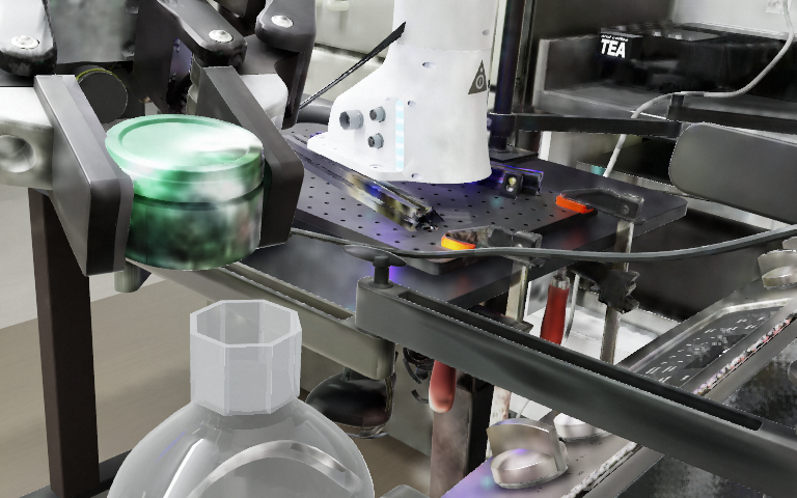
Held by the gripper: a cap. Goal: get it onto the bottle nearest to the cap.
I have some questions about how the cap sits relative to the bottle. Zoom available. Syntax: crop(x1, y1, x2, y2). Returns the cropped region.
crop(0, 68, 430, 498)
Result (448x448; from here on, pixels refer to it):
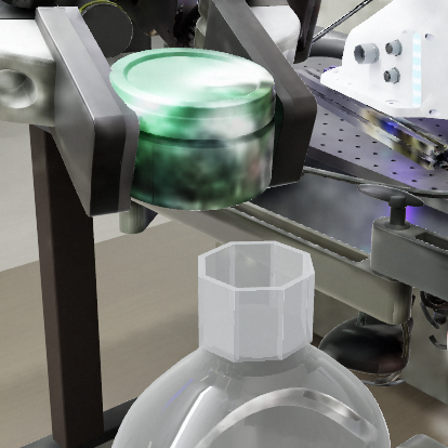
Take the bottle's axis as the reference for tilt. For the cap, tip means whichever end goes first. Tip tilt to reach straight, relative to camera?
7° toward the camera.
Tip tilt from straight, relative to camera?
7° away from the camera.
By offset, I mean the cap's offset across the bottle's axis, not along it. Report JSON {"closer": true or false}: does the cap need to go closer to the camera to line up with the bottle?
{"closer": false}
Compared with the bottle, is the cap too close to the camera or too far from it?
Too close
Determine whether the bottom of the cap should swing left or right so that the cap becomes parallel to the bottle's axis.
right
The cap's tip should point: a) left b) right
b
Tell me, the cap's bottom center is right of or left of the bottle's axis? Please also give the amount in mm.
left, 13 mm
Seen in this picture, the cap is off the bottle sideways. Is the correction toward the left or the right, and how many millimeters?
Toward the right, 13 mm
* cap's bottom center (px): [190, 172]
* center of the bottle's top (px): [255, 264]
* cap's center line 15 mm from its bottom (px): [193, 99]
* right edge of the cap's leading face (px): [271, 176]
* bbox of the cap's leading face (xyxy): [107, 138, 270, 211]
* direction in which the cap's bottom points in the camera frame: [-0.14, 0.88, 0.45]
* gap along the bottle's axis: 23 mm
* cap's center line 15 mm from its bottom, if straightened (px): [189, 96]
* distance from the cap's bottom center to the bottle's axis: 14 mm
